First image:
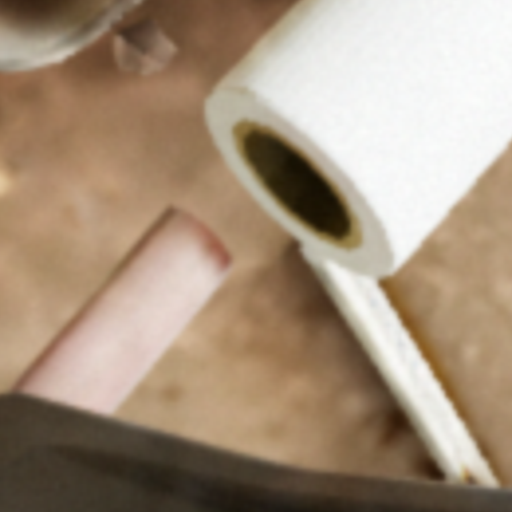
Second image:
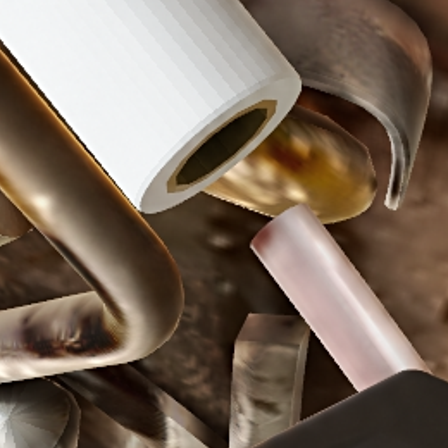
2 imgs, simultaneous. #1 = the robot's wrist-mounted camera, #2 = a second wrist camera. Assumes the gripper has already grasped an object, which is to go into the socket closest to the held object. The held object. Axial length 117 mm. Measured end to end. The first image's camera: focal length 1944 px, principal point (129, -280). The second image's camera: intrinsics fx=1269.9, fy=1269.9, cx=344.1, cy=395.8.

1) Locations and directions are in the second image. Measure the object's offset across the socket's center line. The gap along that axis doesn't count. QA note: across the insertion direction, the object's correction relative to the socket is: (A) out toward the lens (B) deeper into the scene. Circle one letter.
A
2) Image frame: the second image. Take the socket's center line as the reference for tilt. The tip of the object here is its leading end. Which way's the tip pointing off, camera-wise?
Away from the camera.
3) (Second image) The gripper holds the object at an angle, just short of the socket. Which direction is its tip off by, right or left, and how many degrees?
Right, 2 degrees
